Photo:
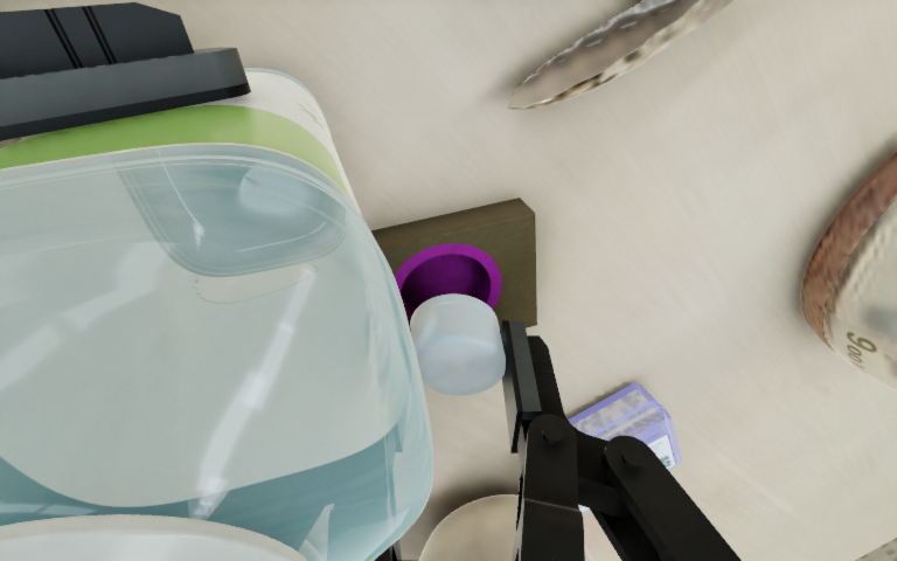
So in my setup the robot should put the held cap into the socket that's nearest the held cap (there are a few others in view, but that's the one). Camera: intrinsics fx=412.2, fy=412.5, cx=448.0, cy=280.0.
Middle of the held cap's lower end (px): (454, 325)
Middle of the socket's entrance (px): (446, 293)
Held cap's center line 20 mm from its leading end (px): (453, 370)
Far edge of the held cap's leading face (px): (465, 353)
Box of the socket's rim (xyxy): [400, 253, 490, 329]
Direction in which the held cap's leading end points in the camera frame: [0.02, -0.65, 0.76]
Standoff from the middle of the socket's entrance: 12.5 mm
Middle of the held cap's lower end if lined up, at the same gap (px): (454, 313)
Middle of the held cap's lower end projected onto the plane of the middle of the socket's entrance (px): (446, 306)
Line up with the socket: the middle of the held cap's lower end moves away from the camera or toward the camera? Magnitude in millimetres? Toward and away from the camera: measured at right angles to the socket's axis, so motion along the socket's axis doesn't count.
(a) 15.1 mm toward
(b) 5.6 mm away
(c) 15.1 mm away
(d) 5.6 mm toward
d
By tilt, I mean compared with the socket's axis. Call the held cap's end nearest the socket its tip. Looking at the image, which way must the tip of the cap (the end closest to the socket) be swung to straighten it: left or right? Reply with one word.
left
